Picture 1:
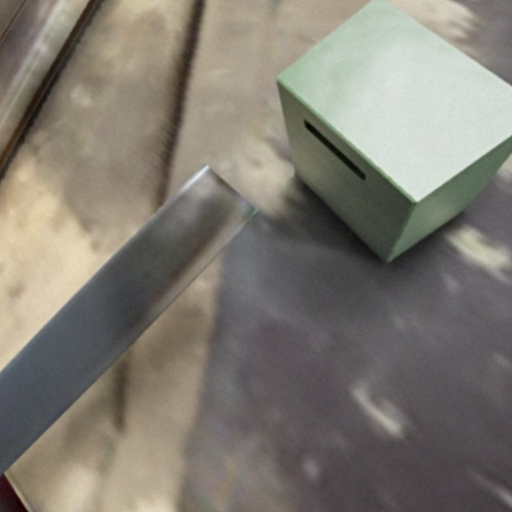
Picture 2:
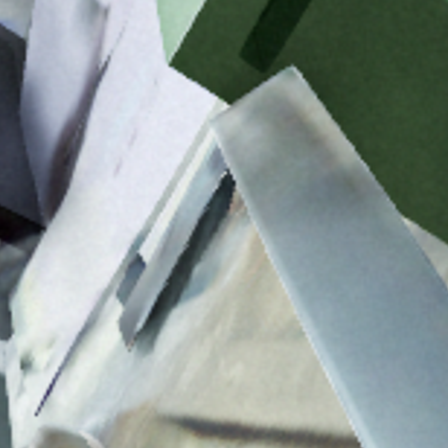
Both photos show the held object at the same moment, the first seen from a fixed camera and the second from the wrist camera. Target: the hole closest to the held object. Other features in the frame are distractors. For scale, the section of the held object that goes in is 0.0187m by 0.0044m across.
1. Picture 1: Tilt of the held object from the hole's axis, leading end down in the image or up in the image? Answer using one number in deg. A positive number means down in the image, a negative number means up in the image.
-8
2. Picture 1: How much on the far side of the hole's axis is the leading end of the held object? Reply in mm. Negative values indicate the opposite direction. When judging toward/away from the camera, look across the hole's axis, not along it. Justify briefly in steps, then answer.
Picture 1: leading end at (231, 187), hole at (333, 149)
Picture 2: leading end at (257, 103), hole at (278, 20)
Let g be the gap along the axis, d the offset away from picture 1's camera, and s the offset downward in picture 1
s ≈ -7.6 mm
In picture 1 it looks 23.5 mm out along the axis: 0.97 g + 0.23 d + 0.01 s = 23.5
In picture 2 it looks 11.2 mm out along the axis: 0.39 g + 0.84 d - 0.39 s = 11.2
Solving: g = 24.7 mm, d = -1.7 mm
Answer: -1.7
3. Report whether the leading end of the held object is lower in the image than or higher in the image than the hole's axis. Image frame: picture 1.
Higher
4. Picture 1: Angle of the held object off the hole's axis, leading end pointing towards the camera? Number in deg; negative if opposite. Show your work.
Leading end at (231, 187)
50 mm back along its center line: (97, 323)
If it were straight, that would be at (80, 303)
The difference has a component of 0.7 px away from the camera
At about 1.05 px/mm, that's 0.7 / 1.05 = 0.7 mm
Its back end leans asin(0.7 / 50) = 1° that way, so its leading end points towards the camera
Answer: 1
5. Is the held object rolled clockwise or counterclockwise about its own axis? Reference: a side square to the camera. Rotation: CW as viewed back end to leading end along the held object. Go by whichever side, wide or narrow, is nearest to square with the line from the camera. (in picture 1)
Clockwise
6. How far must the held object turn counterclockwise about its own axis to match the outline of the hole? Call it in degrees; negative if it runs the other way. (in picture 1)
25
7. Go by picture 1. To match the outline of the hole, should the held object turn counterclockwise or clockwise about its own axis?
Counterclockwise
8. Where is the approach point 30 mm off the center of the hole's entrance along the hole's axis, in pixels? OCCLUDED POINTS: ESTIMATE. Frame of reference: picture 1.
(233, 224)
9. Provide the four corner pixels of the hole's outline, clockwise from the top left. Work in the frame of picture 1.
(303, 117), (366, 174), (364, 182), (304, 126)
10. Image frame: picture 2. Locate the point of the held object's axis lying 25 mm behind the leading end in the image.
(295, 169)
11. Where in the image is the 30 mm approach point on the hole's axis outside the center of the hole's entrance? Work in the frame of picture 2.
(302, 100)
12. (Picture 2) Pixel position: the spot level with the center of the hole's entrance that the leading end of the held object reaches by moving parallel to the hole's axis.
(241, 38)
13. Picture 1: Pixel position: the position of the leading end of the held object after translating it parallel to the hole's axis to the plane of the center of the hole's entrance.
(312, 124)
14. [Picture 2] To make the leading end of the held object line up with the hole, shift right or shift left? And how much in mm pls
7.4 mm right
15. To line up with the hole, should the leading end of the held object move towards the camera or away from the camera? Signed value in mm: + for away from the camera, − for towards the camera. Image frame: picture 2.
-2.1
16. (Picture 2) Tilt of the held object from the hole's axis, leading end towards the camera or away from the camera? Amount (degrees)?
3° away
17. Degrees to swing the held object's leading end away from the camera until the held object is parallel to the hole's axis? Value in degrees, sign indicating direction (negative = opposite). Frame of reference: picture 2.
-3
